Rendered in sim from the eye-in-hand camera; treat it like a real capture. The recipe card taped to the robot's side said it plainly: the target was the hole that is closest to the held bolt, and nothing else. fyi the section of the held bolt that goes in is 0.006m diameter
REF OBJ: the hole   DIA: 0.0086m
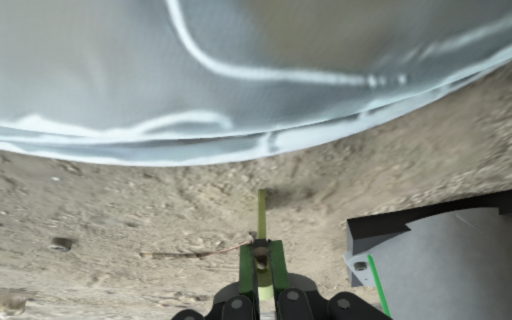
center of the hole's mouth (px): [261, 266]
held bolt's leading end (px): [262, 264]
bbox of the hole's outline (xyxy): [255, 259, 268, 273]
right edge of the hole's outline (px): [268, 266]
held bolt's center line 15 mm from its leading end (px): [261, 254]
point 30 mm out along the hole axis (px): [261, 249]
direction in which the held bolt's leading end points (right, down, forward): [0.05, 0.67, 0.74]
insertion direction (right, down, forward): [0.03, 0.61, 0.79]
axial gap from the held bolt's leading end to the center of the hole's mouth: 2 mm
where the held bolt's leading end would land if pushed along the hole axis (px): [262, 265]
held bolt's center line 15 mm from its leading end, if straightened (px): [261, 256]
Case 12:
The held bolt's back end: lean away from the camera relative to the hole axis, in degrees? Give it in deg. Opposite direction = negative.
5
